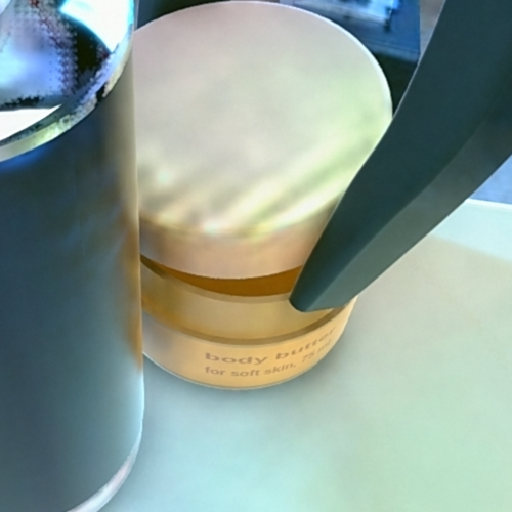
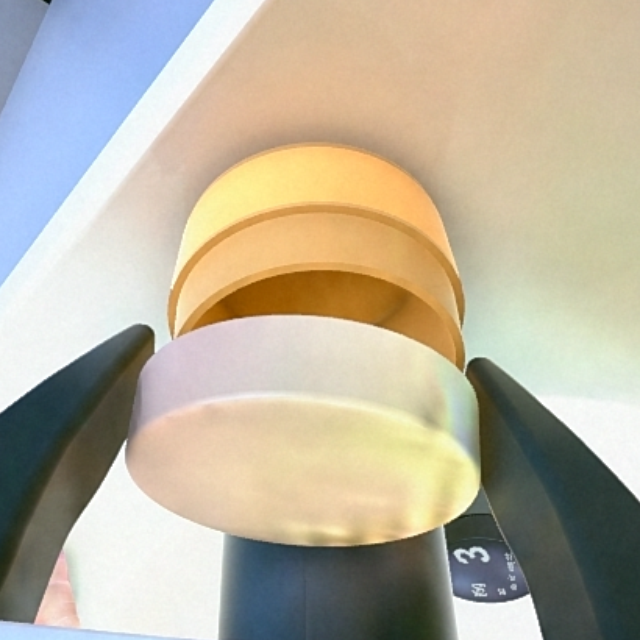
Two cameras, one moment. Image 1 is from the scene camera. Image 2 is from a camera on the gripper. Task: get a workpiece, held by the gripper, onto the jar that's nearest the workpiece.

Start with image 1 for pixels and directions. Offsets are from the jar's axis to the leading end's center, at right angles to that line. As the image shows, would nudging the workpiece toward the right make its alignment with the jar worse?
No
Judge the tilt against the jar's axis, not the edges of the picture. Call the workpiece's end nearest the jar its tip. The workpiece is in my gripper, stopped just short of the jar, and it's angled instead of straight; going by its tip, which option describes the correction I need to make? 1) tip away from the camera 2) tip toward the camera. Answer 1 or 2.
2
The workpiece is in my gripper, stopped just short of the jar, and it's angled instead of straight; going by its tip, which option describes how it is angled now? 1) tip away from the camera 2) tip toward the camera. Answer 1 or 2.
1
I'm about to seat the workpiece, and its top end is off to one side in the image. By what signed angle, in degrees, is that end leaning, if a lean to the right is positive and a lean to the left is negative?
-11°
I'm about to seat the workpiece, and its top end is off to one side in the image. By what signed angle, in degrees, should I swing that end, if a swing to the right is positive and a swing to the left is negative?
11°
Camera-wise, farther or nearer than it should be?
Farther
